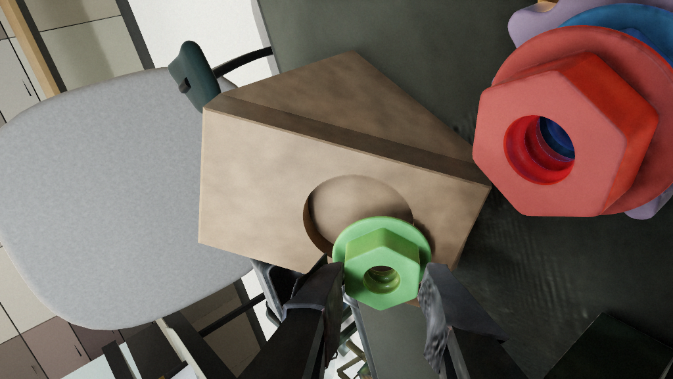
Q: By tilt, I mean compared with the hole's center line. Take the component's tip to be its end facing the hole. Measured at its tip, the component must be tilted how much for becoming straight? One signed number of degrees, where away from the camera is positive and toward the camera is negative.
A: -2.7°
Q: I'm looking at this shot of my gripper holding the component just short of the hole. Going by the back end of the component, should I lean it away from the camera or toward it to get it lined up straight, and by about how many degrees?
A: Away from the camera, 2.7°
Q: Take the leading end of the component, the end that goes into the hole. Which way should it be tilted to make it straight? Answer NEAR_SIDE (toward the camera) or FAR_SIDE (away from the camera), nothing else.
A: NEAR_SIDE
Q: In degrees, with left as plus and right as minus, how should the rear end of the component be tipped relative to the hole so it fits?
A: +5.7°
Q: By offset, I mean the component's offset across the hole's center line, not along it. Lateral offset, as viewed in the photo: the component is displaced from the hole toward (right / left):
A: Right
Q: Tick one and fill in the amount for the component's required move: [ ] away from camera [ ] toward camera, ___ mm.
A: Toward camera, 7.9 mm
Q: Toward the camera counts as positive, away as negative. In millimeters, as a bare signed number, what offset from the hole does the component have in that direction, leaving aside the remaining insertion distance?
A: -7.9
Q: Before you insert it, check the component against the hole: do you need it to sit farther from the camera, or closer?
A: Closer
